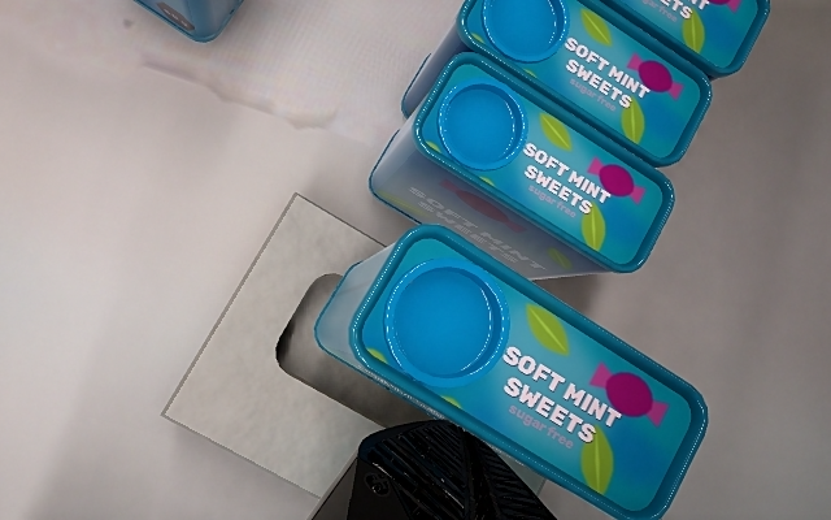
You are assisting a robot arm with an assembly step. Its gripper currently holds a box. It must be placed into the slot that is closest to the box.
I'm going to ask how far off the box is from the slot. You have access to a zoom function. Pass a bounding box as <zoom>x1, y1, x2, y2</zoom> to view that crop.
<zoom>90, 20, 590, 520</zoom>
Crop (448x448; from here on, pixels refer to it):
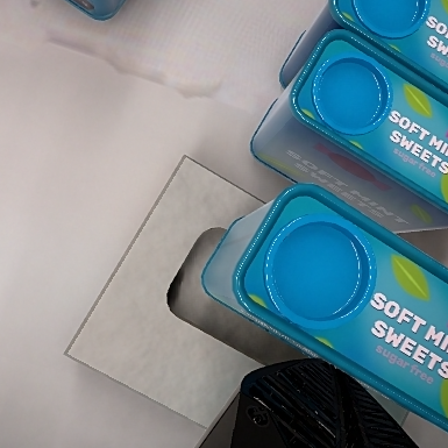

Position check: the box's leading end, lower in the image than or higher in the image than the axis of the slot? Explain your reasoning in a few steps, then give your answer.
Leading end at x=308, y=303, slot at x=279, y=316
Gap along the axis ≈ 12.6 mm
Pushed straight in, it lands at x=301, y=300
Its miss has a component of 15.0 px up in the image
Scale that way ≈ 2.46 px/mm
Offset = 15.0 / 2.46 = 6.1 mm
Answer: Higher

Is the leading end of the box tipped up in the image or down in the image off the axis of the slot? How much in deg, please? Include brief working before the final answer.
Leading end at x=308, y=303
50 mm back along its center line: x=344, y=309
If it were straight, that would be at x=343, y=313
The difference has a component of 3.9 px up in the image
At about 3.15 px/mm, that's 3.9 / 3.15 = 1.2 mm
Its tail end leans asin(1.2 / 50) = 1° that way, so its leading end points down in the image
Answer: Down, 1°

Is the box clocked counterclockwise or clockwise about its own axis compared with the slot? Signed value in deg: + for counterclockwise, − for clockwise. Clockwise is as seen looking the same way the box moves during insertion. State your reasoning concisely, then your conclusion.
Across its leading end, its midline runs from x=285, y=342 to x=330, y=264
Matched to the slot, that would run from x=286, y=343 to x=329, y=263
So it's rolled about 2° clockwise
Answer: -2
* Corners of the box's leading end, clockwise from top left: x=240, y=207, x=417, y=318, x=375, y=396, x=192, y=286
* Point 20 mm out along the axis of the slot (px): x=288, y=320
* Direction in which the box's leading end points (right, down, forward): [-0.21, 0.09, 0.97]
